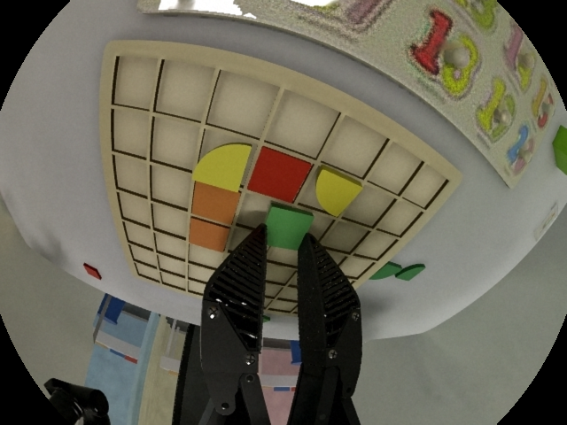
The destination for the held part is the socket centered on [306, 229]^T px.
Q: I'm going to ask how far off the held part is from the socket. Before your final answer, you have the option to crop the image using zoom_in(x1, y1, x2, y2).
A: zoom_in(200, 110, 350, 260)
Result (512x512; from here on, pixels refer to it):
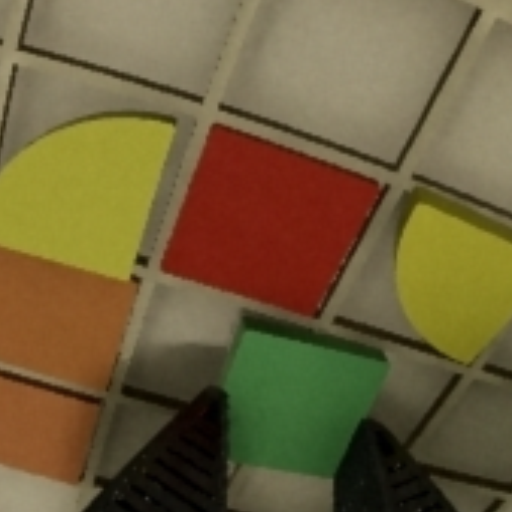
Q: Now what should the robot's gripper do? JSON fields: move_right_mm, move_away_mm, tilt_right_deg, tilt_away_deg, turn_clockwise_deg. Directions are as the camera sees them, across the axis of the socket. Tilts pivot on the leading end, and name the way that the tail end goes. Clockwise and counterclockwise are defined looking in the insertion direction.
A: {"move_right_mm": 13.6, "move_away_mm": 8.6, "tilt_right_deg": -10, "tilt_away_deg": 8, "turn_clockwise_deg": 0}
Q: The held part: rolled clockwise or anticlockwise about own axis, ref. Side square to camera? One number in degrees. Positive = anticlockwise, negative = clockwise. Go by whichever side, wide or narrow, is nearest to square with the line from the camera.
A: -35
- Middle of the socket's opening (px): (364, 406)
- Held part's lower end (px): (288, 395)
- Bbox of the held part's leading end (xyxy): [196, 314, 384, 463]
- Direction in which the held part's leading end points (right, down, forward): [-0.17, -0.51, 0.84]
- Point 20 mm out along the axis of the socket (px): (374, 488)
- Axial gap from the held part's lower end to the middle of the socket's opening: 4.6 mm
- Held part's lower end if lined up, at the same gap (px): (366, 423)
